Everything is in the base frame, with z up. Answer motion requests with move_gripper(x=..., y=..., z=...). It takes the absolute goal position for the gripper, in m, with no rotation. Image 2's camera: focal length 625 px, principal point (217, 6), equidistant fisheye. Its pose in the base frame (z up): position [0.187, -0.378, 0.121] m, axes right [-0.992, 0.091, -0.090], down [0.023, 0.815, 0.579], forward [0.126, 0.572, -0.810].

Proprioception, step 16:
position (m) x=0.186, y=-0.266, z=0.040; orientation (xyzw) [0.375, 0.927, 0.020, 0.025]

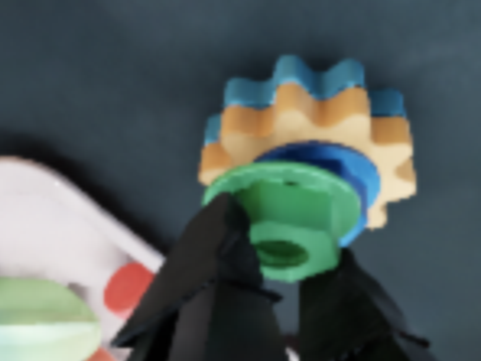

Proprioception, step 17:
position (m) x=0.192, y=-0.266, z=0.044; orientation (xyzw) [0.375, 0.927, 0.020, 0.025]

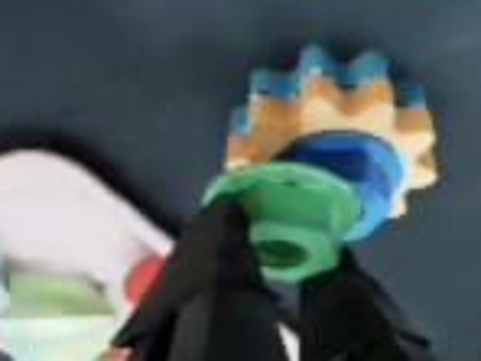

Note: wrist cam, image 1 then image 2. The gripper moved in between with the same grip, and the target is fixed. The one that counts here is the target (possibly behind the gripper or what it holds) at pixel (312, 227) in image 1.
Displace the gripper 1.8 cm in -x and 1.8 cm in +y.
move_gripper(x=0.174, y=-0.248, z=0.044)
